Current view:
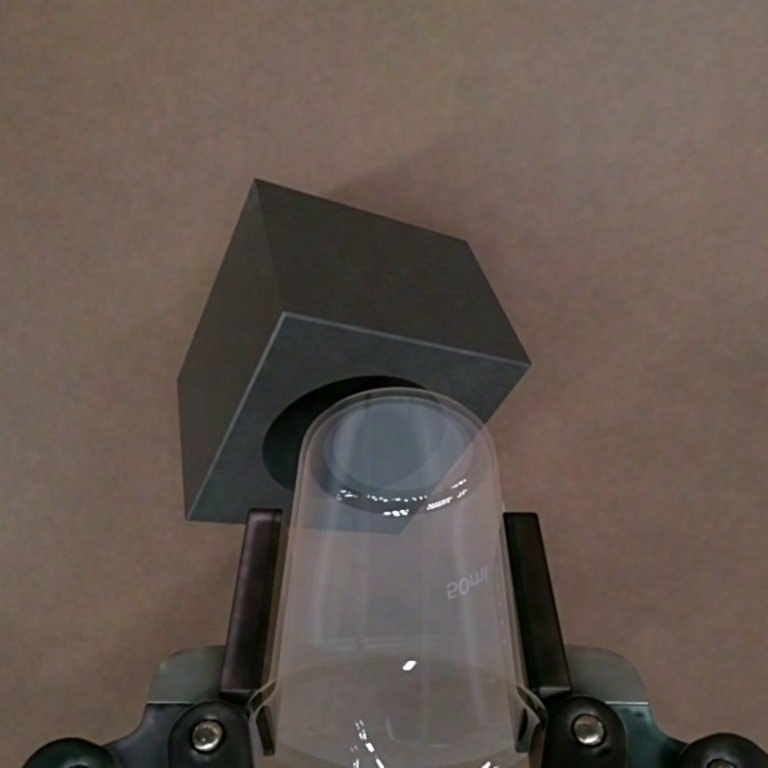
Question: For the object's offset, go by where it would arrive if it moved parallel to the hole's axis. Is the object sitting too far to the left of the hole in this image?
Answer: No
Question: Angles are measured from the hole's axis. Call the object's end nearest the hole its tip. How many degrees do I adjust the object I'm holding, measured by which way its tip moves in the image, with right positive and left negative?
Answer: -14°
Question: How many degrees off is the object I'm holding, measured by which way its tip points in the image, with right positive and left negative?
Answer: 14°
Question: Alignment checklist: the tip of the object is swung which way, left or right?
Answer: right
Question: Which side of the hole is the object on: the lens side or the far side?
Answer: the lens side
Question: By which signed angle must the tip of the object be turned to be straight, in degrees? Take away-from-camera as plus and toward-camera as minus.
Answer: -5°
